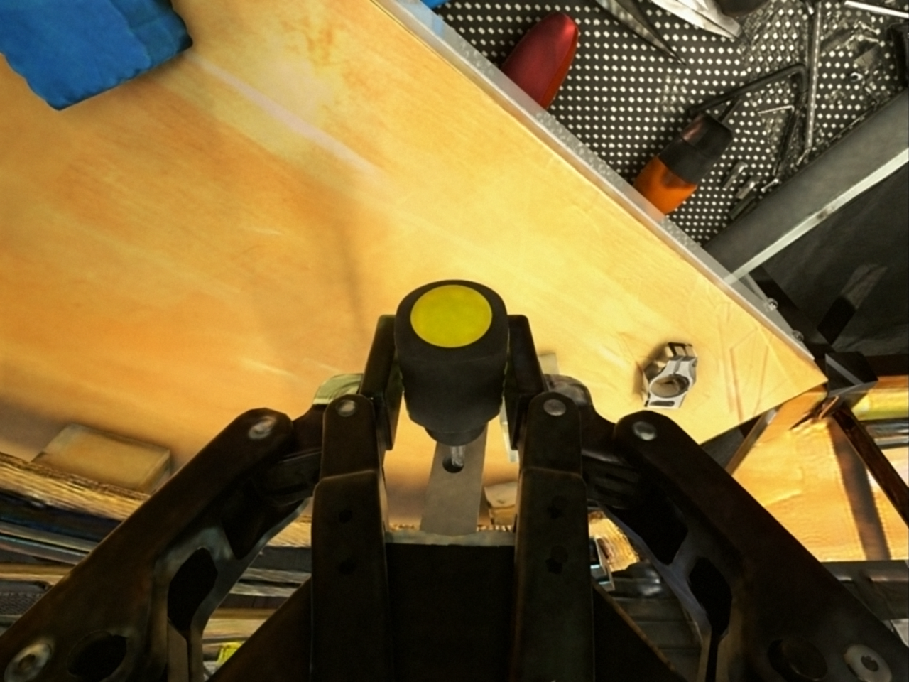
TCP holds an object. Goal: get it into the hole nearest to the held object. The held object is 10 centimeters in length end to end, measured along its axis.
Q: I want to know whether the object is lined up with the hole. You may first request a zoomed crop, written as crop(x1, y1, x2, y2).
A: crop(410, 410, 520, 520)
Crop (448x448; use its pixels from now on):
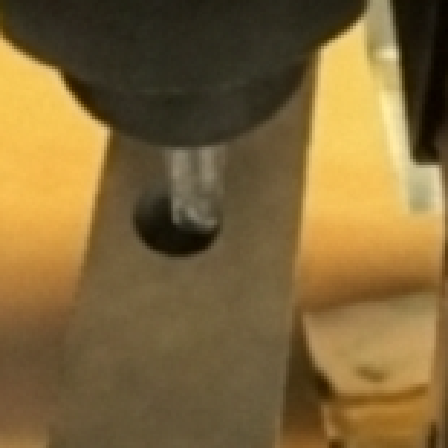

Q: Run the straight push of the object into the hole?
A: No. Tilt the object's back end 4 degrees right and 7 degrees away from the camera, pivoting on its leading end. Move the object 2 mm left and 4 mm away from the camera. Then slide it straight in.
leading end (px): (199, 226)
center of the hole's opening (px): (177, 215)
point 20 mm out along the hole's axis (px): (189, 114)
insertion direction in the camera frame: [-0.06, 0.71, 0.70]
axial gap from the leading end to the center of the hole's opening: 5 mm
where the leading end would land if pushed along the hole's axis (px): (196, 250)
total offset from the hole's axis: 5 mm
